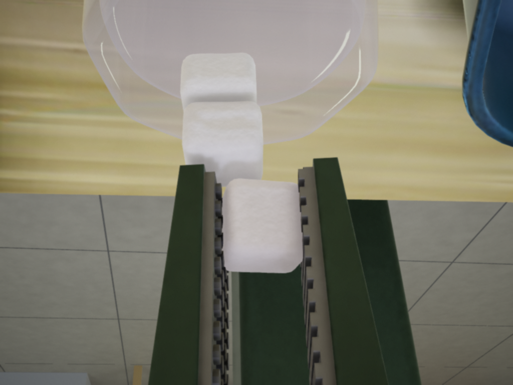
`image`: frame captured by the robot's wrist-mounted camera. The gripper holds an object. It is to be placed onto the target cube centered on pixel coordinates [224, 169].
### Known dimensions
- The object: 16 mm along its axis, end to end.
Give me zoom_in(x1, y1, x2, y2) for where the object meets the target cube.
zoom_in(190, 120, 410, 340)
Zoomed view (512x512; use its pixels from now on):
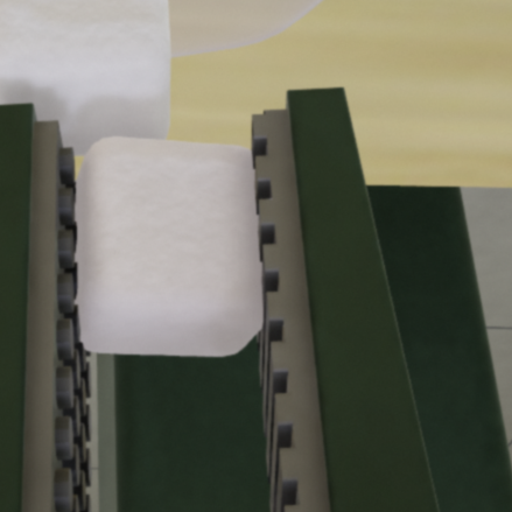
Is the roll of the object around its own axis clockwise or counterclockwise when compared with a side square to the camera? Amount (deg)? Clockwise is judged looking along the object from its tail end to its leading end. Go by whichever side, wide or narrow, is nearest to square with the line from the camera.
13° clockwise
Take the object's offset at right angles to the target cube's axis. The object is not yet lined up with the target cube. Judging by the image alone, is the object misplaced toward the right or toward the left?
Toward the right
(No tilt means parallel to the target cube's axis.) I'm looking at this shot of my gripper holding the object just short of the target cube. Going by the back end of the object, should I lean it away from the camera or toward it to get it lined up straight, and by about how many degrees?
Toward the camera, 6°
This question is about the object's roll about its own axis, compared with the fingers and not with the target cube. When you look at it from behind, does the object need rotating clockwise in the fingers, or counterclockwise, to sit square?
counterclockwise
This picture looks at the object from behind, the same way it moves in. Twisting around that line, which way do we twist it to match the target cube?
Counterclockwise.
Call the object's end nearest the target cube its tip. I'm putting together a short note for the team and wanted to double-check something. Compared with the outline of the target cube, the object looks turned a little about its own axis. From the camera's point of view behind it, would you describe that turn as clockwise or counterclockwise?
Clockwise
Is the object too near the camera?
No
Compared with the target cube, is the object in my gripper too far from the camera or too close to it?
It's too far from the camera.
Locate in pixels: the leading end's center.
(165, 164)
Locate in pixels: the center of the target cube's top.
(79, 116)
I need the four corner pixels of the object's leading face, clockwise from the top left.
(89, 124), (269, 137), (234, 199), (68, 189)
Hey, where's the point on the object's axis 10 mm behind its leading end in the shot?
(170, 268)
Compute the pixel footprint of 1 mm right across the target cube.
11.4
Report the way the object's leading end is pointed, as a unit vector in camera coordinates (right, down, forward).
[-0.03, -0.89, 0.46]
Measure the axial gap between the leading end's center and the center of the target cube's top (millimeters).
3.4
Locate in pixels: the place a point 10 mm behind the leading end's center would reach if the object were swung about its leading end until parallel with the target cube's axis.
(170, 262)
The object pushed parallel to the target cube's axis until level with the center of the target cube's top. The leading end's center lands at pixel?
(164, 132)
